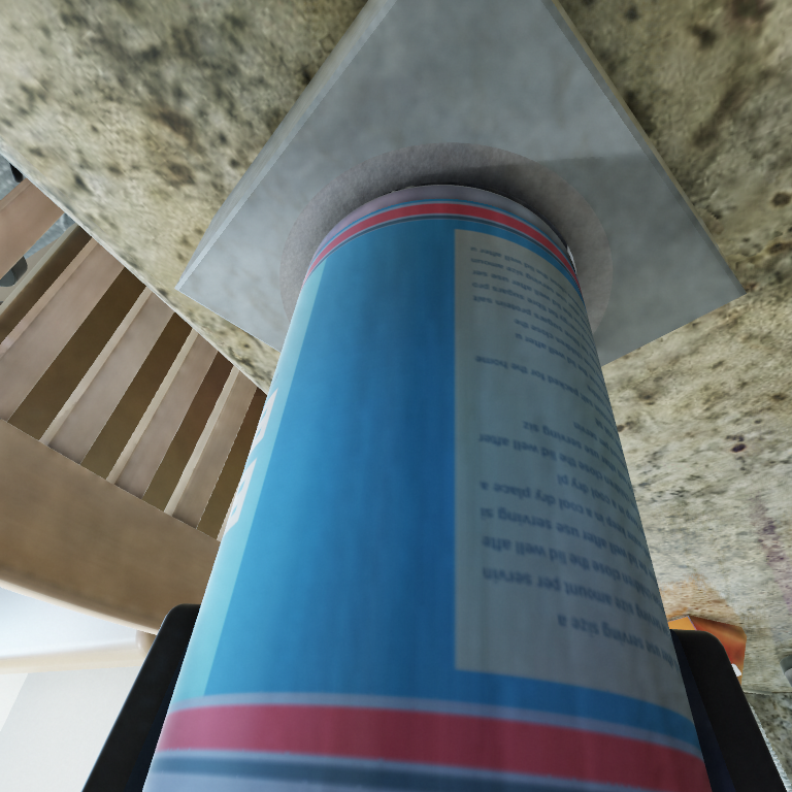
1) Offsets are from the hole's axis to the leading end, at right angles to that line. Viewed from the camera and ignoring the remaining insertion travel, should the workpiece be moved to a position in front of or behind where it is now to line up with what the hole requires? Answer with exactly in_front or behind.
behind
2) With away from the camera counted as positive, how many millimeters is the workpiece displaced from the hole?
-3.6 mm
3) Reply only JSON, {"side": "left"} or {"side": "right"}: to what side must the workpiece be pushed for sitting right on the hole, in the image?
{"side": "right"}
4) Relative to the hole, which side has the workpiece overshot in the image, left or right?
Left
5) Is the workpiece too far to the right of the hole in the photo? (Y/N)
N
